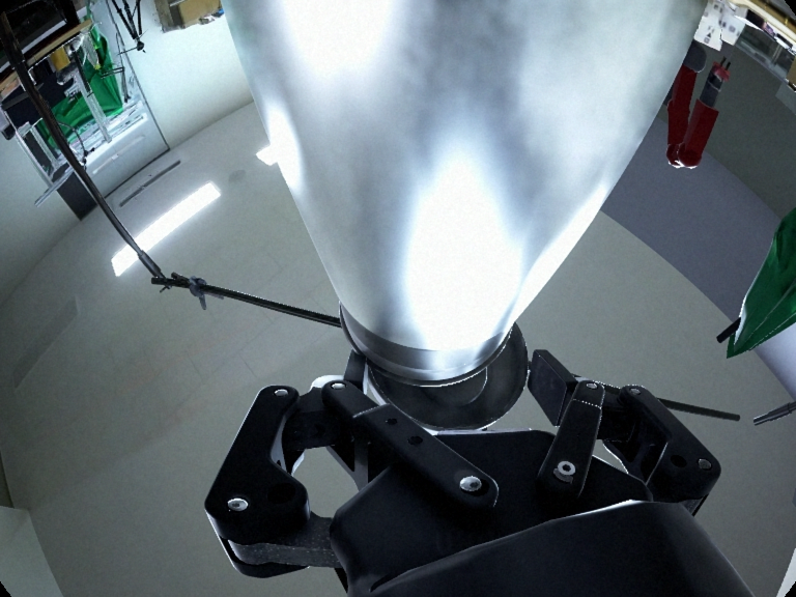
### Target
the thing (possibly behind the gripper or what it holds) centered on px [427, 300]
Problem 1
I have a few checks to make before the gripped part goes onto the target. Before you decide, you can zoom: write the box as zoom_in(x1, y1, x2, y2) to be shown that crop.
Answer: zoom_in(240, 90, 660, 510)
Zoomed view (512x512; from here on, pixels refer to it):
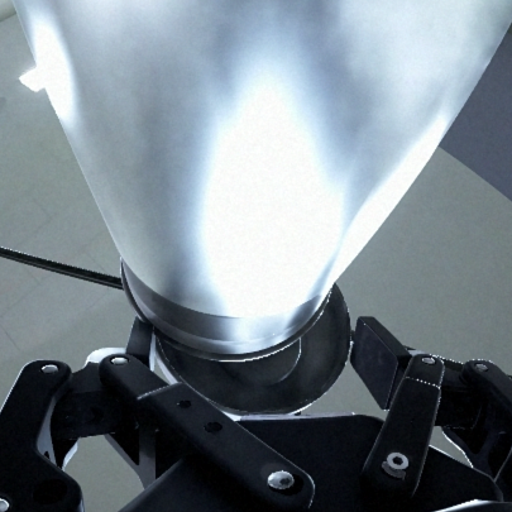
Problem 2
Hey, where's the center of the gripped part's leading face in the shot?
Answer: (255, 313)
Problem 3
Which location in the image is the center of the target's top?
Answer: (228, 256)
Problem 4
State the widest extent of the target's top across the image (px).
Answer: 212
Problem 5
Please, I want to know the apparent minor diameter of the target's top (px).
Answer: 185
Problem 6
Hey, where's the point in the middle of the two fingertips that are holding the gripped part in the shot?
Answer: (253, 325)
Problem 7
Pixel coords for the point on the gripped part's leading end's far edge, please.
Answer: (270, 233)
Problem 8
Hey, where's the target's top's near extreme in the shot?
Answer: (202, 360)
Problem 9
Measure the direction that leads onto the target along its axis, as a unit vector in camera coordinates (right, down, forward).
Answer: [-0.01, -0.51, -0.86]
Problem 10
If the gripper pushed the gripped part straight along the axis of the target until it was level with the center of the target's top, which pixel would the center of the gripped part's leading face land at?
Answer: (262, 293)
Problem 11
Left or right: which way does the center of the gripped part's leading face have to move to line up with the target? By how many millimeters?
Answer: 15.5 mm left
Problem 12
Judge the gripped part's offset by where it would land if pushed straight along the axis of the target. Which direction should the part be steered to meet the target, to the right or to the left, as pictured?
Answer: It should be steered to the left.
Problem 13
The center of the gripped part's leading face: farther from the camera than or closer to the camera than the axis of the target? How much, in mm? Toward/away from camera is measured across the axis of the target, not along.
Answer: 12.4 mm closer
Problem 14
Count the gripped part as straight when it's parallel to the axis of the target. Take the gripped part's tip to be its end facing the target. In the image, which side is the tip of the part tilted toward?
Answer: Right
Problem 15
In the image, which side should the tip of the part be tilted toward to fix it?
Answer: Left
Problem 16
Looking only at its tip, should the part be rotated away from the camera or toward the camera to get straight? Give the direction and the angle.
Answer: Toward the camera, 6°
